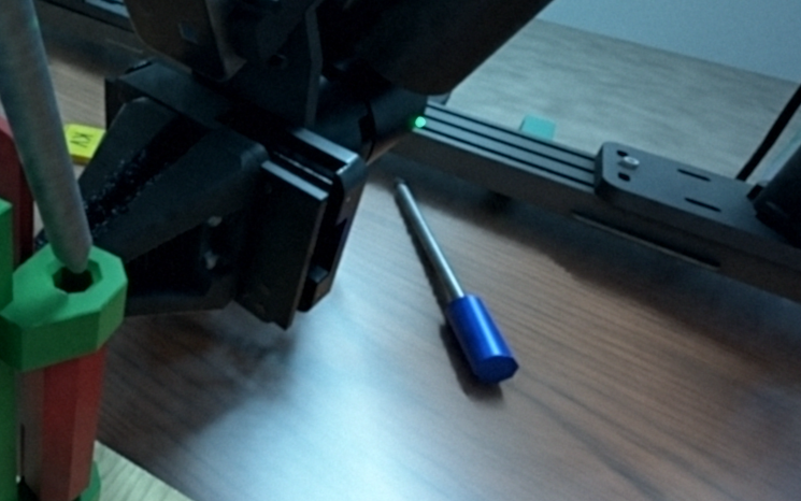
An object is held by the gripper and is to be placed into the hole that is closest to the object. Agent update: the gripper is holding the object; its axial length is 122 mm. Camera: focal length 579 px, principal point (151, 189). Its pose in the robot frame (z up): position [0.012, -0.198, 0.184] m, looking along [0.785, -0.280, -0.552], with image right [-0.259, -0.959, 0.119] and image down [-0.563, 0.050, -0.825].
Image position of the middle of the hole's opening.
(73, 273)
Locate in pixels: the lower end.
(78, 268)
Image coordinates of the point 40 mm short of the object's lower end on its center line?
(15, 54)
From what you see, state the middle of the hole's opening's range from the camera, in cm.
9.7 cm
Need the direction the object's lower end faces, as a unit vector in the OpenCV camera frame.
[0.07, 0.66, 0.75]
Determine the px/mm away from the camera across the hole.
4.2
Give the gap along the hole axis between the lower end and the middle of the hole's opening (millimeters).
4 mm
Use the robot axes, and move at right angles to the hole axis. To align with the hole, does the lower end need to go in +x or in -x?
+x
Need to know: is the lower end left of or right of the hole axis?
Right
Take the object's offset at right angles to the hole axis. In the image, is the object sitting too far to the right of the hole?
Yes
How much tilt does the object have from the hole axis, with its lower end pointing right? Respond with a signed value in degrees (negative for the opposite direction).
11.5
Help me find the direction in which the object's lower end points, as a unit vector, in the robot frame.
[0.20, -0.24, -0.95]
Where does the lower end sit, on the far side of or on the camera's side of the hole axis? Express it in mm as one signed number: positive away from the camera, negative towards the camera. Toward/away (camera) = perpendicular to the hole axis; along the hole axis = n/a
-3
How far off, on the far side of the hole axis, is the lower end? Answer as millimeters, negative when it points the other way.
-3
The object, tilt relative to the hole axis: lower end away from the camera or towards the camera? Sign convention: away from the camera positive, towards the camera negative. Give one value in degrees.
14.5
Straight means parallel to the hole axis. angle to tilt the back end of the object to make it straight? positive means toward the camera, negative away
-14.5°
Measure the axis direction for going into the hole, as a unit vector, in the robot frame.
[0.00, 0.00, -1.00]
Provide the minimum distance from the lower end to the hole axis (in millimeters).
3 mm
